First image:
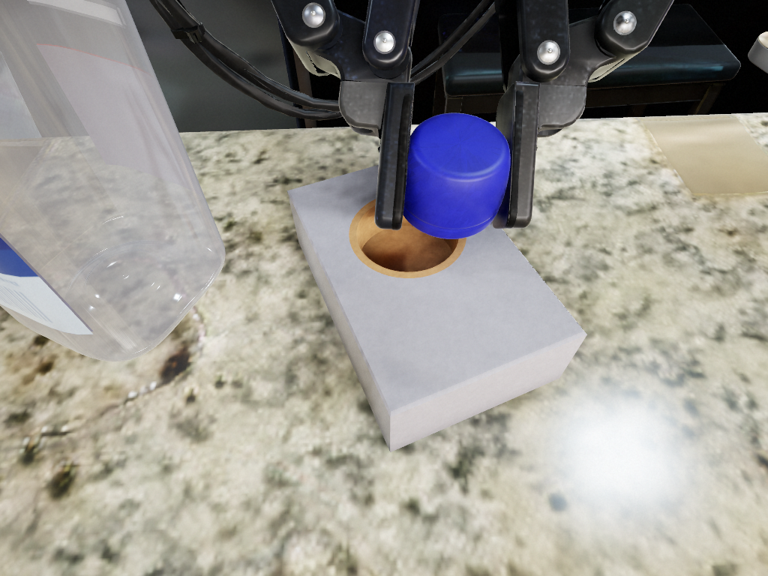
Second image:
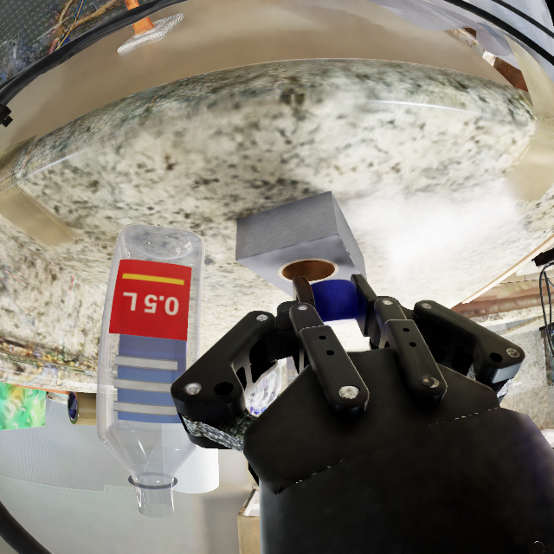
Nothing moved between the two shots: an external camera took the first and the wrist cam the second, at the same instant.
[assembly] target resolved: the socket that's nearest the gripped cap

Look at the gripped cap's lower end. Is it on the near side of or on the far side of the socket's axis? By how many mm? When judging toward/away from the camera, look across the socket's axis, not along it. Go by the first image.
3.6 mm to the far side
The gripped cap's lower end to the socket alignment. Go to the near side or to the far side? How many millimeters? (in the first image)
3.6 mm to the near side
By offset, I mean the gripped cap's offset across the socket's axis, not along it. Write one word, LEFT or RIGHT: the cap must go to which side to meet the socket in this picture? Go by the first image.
LEFT
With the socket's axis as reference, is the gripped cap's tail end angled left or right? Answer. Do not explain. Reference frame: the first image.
right
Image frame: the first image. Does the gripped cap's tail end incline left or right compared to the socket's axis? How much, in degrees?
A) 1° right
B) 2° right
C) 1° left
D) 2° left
B
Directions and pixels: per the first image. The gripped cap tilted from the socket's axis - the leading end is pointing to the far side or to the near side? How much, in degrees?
6° to the far side
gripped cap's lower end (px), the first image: [447, 202]
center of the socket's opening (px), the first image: [407, 232]
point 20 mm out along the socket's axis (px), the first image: [409, 183]
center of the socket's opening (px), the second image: [308, 271]
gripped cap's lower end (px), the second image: [329, 285]
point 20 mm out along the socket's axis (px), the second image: [310, 303]
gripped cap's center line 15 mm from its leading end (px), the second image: [331, 310]
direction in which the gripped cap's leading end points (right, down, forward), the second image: [-0.06, -0.96, 0.29]
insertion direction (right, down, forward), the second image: [-0.02, -0.92, 0.38]
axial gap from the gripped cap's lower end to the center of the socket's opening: 10.4 mm
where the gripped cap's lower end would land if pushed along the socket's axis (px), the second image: [327, 269]
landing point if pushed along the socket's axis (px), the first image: [443, 226]
